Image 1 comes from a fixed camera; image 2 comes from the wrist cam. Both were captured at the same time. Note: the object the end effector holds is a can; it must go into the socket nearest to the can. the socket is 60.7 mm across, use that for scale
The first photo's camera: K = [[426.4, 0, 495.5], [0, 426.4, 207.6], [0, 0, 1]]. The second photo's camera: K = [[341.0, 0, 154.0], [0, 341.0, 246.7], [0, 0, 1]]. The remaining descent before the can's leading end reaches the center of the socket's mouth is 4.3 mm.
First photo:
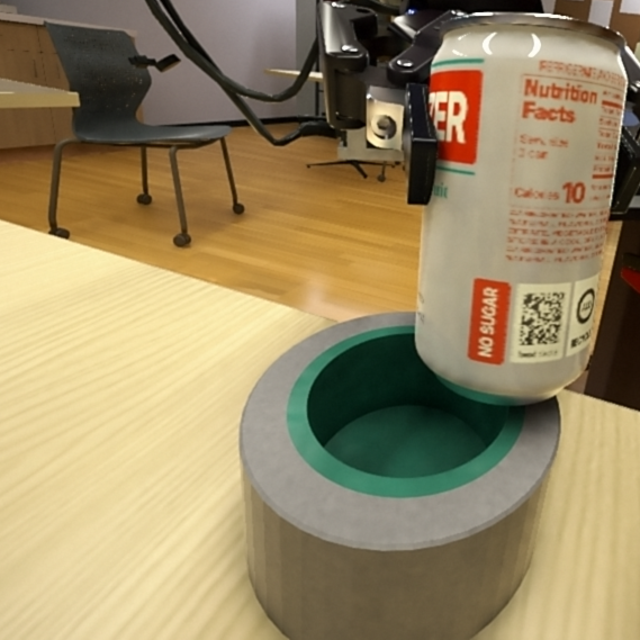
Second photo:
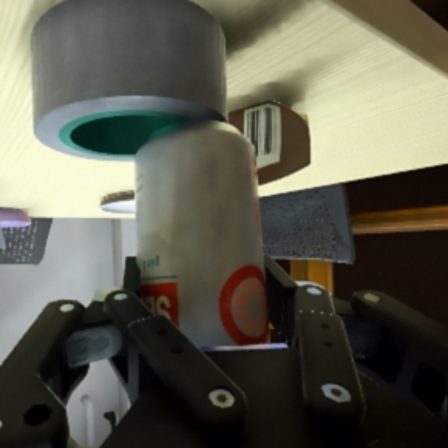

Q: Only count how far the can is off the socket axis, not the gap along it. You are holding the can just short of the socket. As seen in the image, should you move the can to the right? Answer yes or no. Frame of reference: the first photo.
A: No
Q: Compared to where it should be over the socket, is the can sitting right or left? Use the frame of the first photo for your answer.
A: right
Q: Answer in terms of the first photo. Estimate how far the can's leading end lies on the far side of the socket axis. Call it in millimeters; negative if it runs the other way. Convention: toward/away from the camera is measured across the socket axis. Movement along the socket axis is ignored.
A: 12
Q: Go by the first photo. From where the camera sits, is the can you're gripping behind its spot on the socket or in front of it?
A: Behind
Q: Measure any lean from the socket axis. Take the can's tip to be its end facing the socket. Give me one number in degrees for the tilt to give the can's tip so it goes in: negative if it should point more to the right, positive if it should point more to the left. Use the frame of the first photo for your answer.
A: +2.6°
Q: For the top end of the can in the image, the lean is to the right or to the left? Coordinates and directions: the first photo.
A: left
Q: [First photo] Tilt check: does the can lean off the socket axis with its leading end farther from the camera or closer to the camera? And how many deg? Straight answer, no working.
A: closer, 7.4°
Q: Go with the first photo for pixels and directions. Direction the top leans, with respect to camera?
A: Away from the camera.
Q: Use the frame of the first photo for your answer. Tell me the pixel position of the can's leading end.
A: [500, 363]
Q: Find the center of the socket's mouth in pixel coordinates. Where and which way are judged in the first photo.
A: [412, 390]
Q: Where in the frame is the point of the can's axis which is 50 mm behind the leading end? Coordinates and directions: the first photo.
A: [513, 219]
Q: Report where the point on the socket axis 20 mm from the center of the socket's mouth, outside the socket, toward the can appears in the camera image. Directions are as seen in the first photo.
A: [417, 335]
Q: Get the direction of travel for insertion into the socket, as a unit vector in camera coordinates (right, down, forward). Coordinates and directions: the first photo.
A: [-0.13, 0.95, 0.29]
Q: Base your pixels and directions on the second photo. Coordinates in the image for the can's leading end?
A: [192, 142]
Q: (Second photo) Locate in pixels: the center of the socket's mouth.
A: [132, 138]
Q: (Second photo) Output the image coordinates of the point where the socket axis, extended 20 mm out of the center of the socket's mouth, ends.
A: [134, 178]
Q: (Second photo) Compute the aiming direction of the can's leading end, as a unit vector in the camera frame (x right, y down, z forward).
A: [-0.03, -0.99, 0.13]
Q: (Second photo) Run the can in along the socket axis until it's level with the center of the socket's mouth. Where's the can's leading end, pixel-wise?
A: [192, 133]
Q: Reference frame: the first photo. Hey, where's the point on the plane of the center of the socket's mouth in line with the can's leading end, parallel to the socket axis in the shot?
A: [498, 374]
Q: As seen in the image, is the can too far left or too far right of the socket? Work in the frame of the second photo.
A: Too far right
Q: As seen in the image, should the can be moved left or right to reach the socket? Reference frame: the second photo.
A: Left
